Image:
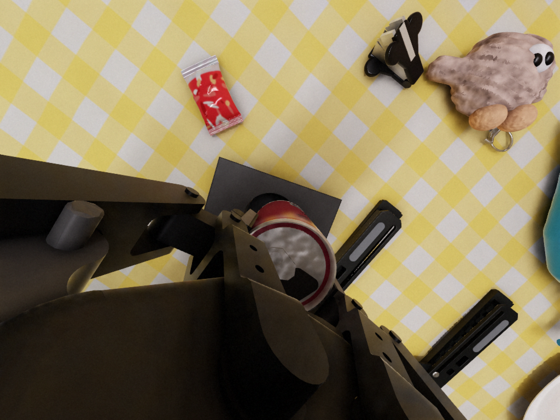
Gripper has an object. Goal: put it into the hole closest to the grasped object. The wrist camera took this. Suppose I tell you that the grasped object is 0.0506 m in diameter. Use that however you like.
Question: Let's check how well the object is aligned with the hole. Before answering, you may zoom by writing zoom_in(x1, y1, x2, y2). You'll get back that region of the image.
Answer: zoom_in(200, 180, 330, 310)
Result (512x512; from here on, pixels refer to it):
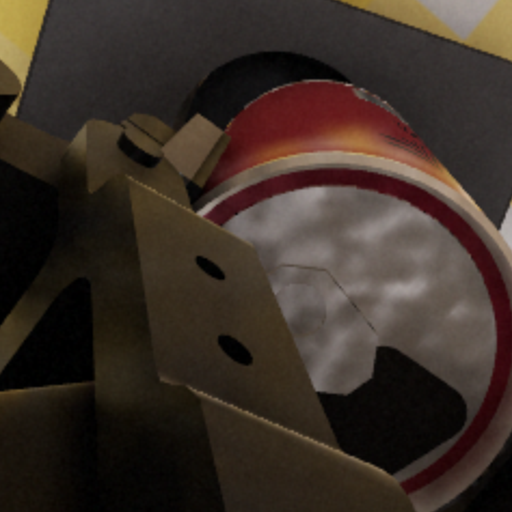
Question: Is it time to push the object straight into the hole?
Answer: No. Move the object 10 mm to the left and 5 mm toward the top of the picture. Then slide it straight in.
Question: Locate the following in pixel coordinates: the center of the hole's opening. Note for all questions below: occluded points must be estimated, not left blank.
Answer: [275, 157]
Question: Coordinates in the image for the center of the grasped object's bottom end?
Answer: [317, 187]
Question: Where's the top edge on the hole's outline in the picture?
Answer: [274, 51]
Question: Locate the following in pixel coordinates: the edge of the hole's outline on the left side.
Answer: [168, 158]
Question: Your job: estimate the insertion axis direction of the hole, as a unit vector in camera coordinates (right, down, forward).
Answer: [-0.02, -0.16, 0.99]
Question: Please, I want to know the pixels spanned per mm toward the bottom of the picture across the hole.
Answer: 4.1
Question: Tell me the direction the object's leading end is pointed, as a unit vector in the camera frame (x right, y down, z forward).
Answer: [-0.02, -0.15, 0.99]
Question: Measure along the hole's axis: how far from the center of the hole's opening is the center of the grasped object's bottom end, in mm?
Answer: Can't tell exactly from nearly end-on: about 0 to 18 mm. A side view would help.
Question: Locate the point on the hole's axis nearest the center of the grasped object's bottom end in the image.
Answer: [274, 165]
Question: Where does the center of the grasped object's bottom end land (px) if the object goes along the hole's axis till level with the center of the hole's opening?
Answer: [317, 179]
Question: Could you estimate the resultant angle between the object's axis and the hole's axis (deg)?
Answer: 1°
